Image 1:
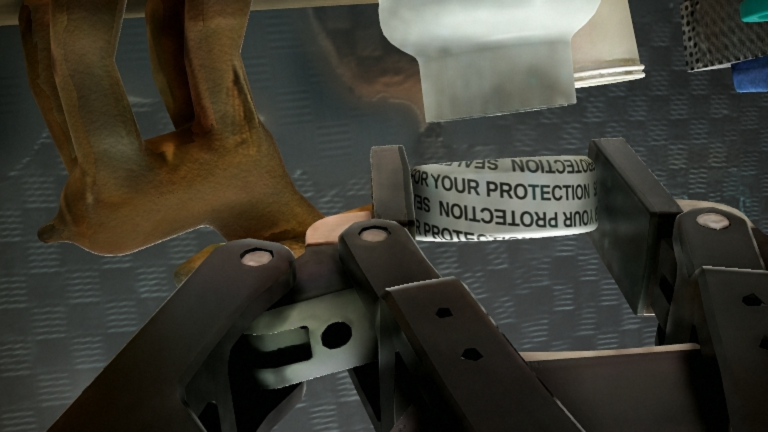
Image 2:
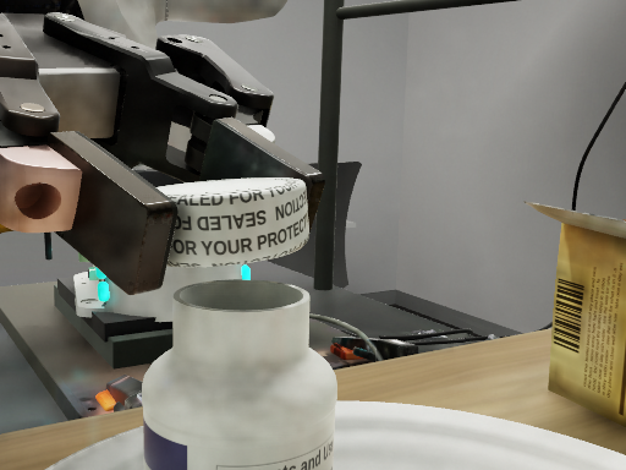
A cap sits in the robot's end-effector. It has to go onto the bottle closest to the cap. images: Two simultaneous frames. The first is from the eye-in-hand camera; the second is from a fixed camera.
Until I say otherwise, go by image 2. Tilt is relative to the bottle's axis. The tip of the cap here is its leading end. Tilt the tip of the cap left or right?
Left
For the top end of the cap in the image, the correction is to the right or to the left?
right
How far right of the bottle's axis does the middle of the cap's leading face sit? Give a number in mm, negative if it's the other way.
-3.9
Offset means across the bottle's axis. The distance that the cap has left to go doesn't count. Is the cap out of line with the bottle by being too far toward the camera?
No
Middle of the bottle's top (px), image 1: (500, 113)
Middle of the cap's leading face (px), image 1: (498, 162)
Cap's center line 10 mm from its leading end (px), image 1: (500, 209)
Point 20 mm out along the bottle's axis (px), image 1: (510, 205)
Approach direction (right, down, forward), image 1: [-0.12, -0.99, -0.09]
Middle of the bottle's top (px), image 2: (241, 293)
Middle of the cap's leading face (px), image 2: (225, 250)
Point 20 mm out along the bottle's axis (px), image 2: (243, 209)
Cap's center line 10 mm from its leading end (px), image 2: (222, 208)
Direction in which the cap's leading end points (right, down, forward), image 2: [0.06, 0.98, 0.16]
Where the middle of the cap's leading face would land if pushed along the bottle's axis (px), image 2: (225, 292)
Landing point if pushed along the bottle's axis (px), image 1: (492, 114)
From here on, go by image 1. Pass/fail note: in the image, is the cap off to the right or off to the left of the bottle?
Off to the left
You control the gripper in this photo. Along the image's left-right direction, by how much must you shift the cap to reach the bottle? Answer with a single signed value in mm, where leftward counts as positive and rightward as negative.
-1.6 mm
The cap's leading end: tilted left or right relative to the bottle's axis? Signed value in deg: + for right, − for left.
3
